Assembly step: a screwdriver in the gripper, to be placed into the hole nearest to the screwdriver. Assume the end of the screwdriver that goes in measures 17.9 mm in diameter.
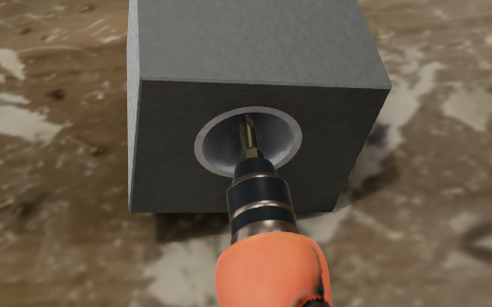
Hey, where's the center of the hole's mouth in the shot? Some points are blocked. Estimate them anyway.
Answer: [248, 144]

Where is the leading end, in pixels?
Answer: [244, 114]

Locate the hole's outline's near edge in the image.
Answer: [242, 113]

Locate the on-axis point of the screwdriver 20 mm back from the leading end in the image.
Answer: [258, 200]

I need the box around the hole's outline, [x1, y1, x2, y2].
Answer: [202, 112, 294, 173]

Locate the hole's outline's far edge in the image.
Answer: [253, 172]

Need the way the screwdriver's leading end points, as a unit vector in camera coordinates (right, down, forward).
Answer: [-0.11, -0.75, 0.65]

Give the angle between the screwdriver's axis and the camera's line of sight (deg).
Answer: 49°

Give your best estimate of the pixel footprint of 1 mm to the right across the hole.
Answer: 4.8

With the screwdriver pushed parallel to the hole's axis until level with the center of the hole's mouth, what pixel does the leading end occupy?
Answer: [243, 106]

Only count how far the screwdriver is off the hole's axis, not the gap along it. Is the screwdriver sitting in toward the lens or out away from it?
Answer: in

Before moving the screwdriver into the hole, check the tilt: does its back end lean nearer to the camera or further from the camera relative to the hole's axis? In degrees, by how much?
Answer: Further, 1°
